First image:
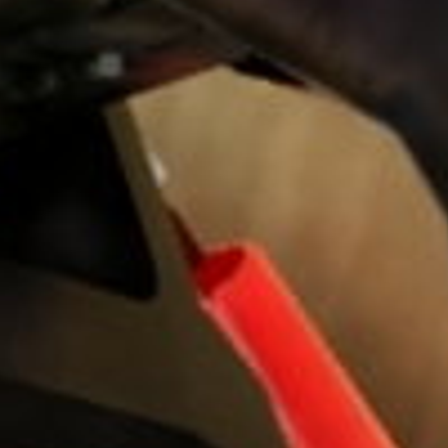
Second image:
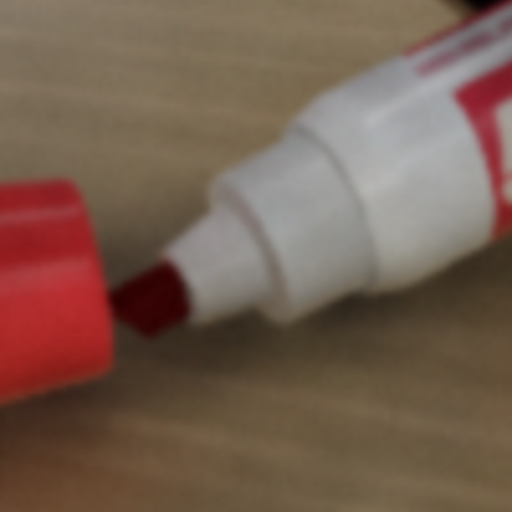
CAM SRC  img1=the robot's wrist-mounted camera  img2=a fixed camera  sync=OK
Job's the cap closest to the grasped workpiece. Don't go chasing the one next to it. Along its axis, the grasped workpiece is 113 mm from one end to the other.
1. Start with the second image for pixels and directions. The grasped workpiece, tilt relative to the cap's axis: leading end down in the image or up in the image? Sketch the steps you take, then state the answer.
Leading end at (107, 317)
30 mm back along its center line: (423, 152)
If it were straight, that would be at (459, 248)
The difference has a component of 101.5 px up in the image
At about 12.54 px/mm, that's 101.5 / 12.54 = 8.1 mm
Its back end leans asin(8.1 / 30) = 16° that way, so its leading end points down in the image
=> Down
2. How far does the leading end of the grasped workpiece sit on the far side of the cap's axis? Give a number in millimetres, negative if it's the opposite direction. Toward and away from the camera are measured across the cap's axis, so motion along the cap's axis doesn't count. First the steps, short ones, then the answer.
The second image: leading end at (107, 317), cap at (87, 277)
The first image: leading end at (194, 265), cap at (169, 299)
Let g be the gap along the axis, d the offset away from the second image's camera, and s the offset downward in the second image
s ≈ 3.3 mm
In the second image it looks 0.9 mm out along the axis: 0.99 g - 0.16 d = 0.9
In the first image it looks 3.0 mm across the axis (right is positive): -0.66 d + 0.75 s = 3.0
Solving: g = 0.8 mm, d = -0.8 mm
=> -0.8
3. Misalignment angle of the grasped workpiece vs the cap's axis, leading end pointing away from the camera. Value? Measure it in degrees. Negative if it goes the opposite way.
-3
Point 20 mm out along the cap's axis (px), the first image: (32, 64)
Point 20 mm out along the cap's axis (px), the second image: (326, 231)
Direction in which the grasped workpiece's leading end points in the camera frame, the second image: [-0.85, 0.49, -0.17]
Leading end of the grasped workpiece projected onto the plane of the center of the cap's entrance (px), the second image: (97, 319)
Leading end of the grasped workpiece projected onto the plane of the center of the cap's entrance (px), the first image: (199, 274)
